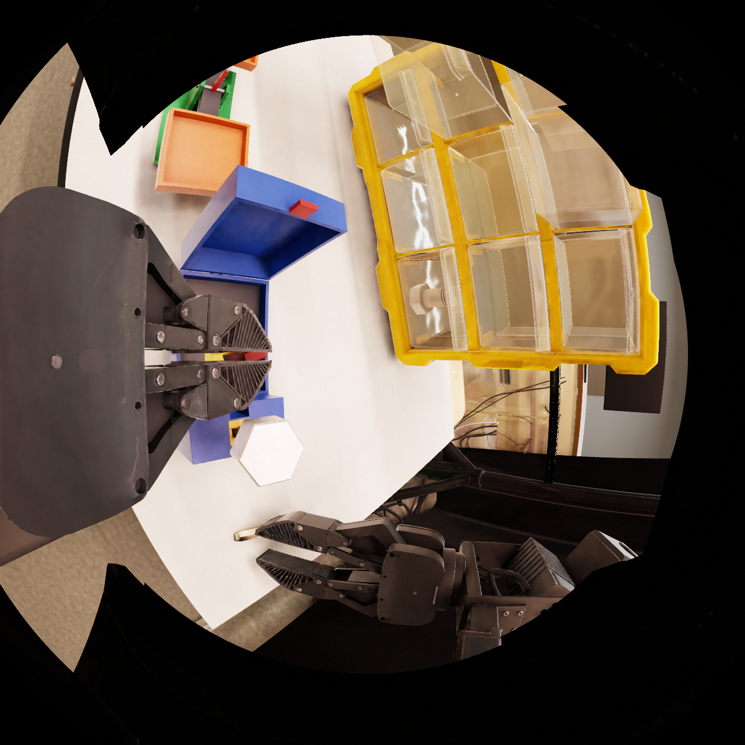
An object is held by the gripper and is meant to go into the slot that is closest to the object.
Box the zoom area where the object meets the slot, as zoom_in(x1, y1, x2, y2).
zoom_in(180, 310, 280, 410)
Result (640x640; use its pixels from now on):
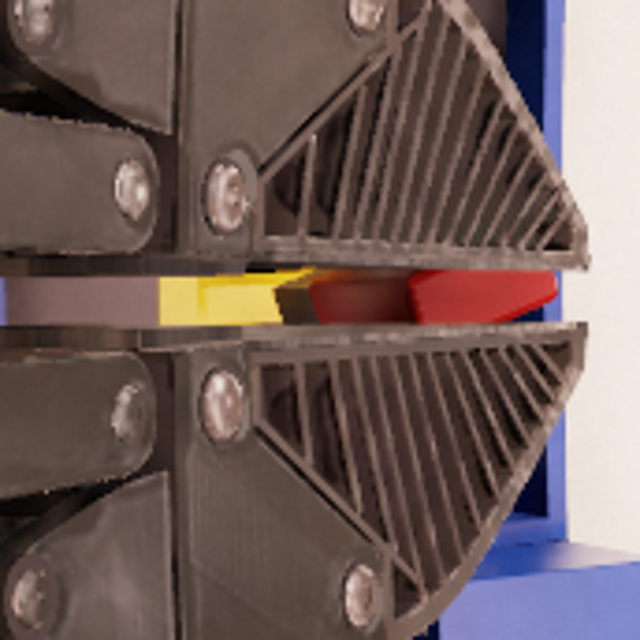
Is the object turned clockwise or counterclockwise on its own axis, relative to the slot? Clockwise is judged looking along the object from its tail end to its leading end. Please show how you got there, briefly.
Across its leading end, its midline runs from (313, 270) to (325, 307)
Matched to the slot, that would run from (319, 268) to (319, 308)
So it's rolled about 20° counterclockwise
=> Counterclockwise
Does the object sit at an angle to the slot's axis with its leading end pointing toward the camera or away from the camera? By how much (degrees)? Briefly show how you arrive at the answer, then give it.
Leading end at (319, 288)
30 mm back along its center line: (433, 289)
If it were straight, that would be at (439, 287)
The difference has a component of 6.1 px toward the camera
At about 8.74 px/mm, that's 6.1 / 8.74 = 0.7 mm
Its tail end leans asin(0.7 / 30) = 1° that way, so its leading end points away from the camera
=> Away, 1°
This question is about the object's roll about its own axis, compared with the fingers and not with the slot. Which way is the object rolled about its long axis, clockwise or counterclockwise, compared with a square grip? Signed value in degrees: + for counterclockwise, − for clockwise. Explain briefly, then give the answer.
Across its leading end, its midline runs from (313, 270) to (325, 307)
Square in the fingers, that would run from (319, 268) to (319, 308)
So it's rolled about 20° counterclockwise
=> 20
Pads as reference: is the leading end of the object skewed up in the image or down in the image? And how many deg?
0°
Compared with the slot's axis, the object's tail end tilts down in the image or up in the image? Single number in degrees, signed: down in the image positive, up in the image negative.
0
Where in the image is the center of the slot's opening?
(257, 248)
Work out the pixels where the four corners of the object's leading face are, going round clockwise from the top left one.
(270, 288), (356, 252), (368, 289), (282, 325)
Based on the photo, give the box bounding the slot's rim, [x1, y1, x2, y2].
[202, 215, 312, 282]
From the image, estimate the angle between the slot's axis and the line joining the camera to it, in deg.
22°
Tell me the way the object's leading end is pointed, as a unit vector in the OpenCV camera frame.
[-0.75, -0.05, 0.66]
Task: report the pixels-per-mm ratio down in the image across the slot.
8.4
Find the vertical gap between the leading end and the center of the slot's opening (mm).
18.8 mm
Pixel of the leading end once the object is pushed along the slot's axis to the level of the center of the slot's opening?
(257, 289)
